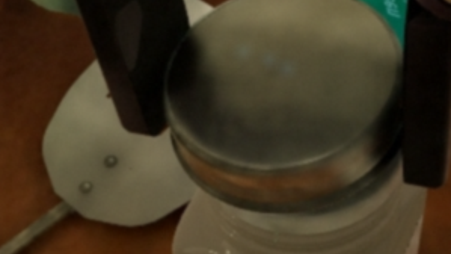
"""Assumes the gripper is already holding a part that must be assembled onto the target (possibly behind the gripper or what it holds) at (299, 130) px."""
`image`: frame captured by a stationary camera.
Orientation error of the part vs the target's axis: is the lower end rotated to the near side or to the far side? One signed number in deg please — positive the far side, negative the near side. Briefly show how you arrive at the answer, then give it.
Lower end at [288, 106]
10 mm back along its center line: [280, 71]
If it were straight, that would be at [286, 65]
The difference has a component of 4.5 px to the near side
At about 3.85 px/mm, that's 4.5 / 3.85 = 1.2 mm
Its tail end leans asin(1.2 / 10) = 7° that way, so its lower end points to the far side
Answer: 7
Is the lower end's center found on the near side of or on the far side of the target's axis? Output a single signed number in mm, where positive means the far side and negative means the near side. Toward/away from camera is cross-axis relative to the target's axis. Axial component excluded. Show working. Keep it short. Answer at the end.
Lower end at [288, 106], target at [299, 130]
Gap along the axis ≈ 5.9 mm
Pushed straight on, it lands at [289, 128]
Its miss has a component of 2.1 px to the far side
Scale that way ≈ 3.93 px/mm
Offset = 2.1 / 3.93 = 0.5 mm
Answer: 0.5
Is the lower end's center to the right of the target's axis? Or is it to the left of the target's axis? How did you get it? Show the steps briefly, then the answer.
Lower end at [288, 106], target at [299, 130]
Gap along the axis ≈ 5.9 mm
Pushed straight on, it lands at [289, 128]
Its miss has a component of 10.1 px left
Scale that way ≈ 5.31 px/mm
Offset = 10.1 / 5.31 = 1.9 mm
Answer: Left
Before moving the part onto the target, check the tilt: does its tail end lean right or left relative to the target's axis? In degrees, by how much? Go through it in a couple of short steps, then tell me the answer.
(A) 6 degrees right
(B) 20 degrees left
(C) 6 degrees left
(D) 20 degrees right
Lower end at [288, 106]
10 mm back along its center line: [280, 71]
If it were straight, that would be at [286, 65]
The difference has a component of 6.3 px left
At about 5.7 px/mm, that's 6.3 / 5.7 = 1.1 mm
Its tail end leans asin(1.1 / 10) = 6° that way, so its lower end points right
Answer: C
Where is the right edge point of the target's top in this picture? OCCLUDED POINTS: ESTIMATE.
[404, 127]
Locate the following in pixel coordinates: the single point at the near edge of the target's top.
[303, 217]
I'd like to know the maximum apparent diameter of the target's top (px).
207
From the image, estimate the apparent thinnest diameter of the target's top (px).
152
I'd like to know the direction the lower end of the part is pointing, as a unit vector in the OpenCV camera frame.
[0.18, 0.70, 0.69]
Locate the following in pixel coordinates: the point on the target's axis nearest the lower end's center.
[298, 108]
